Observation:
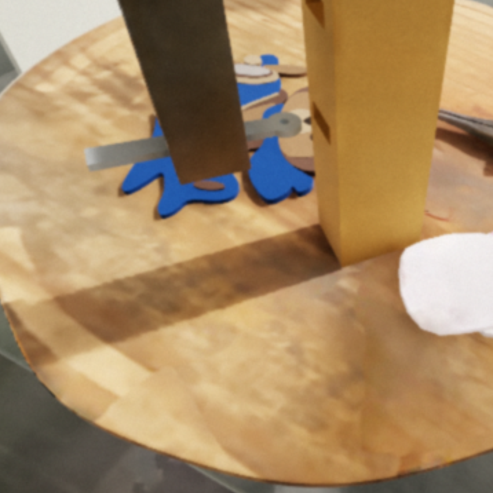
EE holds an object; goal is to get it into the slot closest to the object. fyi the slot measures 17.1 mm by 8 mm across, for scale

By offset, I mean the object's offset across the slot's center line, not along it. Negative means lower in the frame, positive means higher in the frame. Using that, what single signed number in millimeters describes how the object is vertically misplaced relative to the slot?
+1.8 mm

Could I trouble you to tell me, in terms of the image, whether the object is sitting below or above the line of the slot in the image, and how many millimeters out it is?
Above, 1.8 mm

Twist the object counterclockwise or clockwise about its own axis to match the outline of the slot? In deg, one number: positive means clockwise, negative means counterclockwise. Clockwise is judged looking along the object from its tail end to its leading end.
2

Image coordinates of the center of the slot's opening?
(321, 122)

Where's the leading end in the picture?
(301, 121)

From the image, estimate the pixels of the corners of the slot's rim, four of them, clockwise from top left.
(312, 99), (329, 127), (330, 146), (314, 118)

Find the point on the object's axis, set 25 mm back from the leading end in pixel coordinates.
(227, 134)

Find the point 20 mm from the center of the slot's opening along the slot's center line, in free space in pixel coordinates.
(265, 134)

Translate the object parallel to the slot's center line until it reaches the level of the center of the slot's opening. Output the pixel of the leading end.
(321, 117)
